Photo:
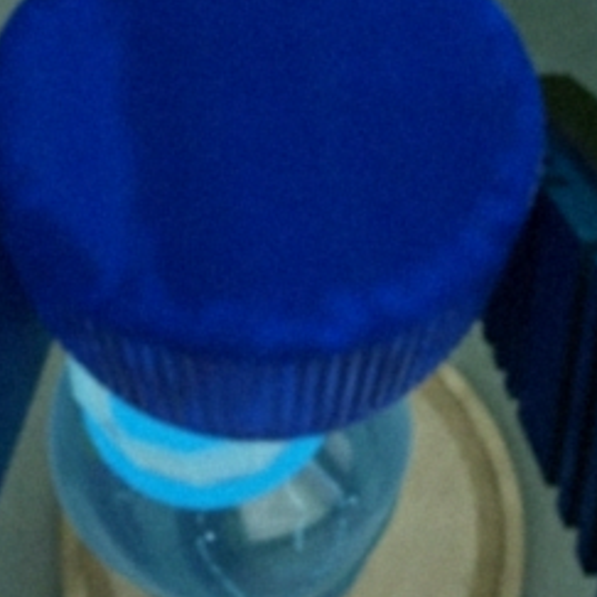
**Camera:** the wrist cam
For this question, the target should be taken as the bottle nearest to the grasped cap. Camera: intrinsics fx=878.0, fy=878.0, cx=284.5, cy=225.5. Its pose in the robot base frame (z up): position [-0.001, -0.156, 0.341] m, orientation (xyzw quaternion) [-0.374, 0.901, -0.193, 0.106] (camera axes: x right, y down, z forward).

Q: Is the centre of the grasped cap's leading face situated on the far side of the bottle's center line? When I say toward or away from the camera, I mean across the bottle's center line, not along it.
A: no

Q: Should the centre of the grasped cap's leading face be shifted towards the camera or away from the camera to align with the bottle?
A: away

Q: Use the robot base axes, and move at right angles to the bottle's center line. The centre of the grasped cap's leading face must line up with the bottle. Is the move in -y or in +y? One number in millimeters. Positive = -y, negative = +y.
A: -5.8

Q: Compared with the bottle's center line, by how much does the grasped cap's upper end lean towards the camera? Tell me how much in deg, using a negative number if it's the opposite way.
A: -3

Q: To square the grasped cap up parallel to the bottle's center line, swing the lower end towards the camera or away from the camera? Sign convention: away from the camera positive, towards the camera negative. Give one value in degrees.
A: 3

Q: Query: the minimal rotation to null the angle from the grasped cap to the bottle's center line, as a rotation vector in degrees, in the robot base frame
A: [-6, -1, 0]

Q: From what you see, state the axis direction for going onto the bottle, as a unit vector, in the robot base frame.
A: [0.00, 0.00, -1.00]

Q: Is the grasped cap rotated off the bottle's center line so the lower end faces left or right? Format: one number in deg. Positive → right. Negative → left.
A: -5

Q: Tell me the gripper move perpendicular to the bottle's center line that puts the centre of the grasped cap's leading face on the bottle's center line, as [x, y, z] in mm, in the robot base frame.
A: [12.2, 5.8, 0.0]
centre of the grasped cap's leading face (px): (261, 225)
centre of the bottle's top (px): (192, 332)
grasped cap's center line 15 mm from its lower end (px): (261, 126)
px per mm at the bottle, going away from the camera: 6.8
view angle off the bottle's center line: 20°
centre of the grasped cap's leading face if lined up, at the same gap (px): (126, 182)
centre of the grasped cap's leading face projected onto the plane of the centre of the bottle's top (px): (283, 364)
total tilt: 6°
